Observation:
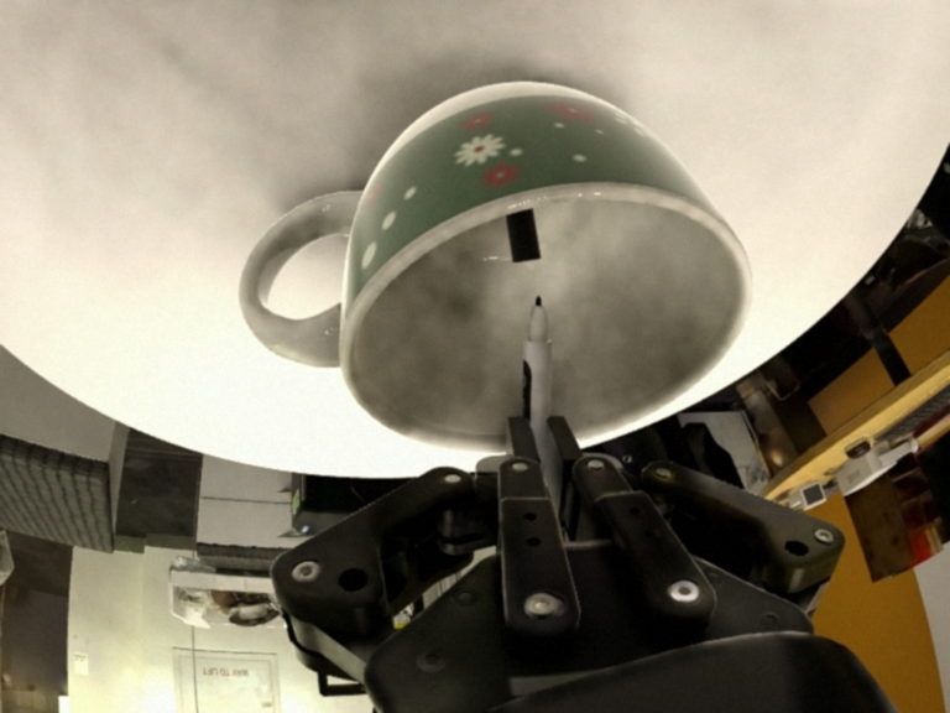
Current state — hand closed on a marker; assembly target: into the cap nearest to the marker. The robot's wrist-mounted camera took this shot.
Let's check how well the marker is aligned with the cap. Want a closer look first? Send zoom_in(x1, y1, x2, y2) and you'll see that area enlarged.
zoom_in(450, 210, 610, 370)
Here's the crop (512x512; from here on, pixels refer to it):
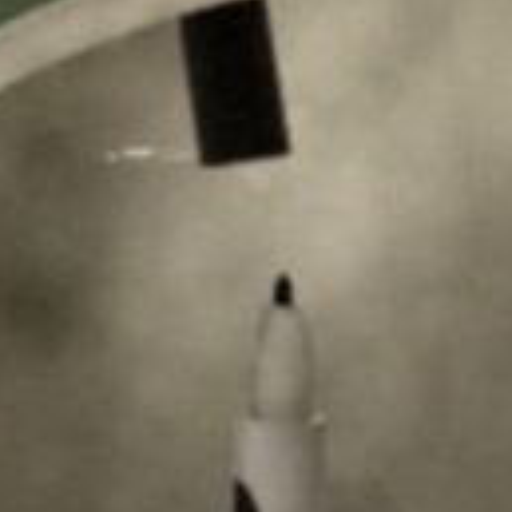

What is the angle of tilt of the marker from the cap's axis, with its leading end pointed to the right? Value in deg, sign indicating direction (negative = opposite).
+9

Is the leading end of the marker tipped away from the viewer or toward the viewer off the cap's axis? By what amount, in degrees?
4° away

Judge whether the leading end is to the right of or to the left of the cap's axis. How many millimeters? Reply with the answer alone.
2.2 mm right

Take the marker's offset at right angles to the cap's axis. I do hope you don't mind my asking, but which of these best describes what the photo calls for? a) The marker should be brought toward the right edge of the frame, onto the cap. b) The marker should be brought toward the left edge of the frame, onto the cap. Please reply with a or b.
b

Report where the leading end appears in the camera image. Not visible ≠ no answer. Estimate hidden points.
(283, 270)

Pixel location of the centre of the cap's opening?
(246, 162)

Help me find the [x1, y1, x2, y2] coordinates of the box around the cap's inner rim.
[212, 157, 280, 167]

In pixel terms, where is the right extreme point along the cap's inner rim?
(280, 157)

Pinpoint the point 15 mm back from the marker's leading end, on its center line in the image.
(281, 409)

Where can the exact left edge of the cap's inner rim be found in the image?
(211, 167)

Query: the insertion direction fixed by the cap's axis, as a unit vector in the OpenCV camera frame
[-0.16, -0.97, -0.17]

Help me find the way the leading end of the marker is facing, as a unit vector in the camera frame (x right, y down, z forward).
[0.01, -0.99, -0.12]

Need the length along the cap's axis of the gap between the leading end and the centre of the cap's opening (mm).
12.1

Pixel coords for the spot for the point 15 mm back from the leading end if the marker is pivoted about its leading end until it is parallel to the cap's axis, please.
(303, 406)

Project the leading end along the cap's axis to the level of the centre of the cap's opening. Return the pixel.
(266, 159)
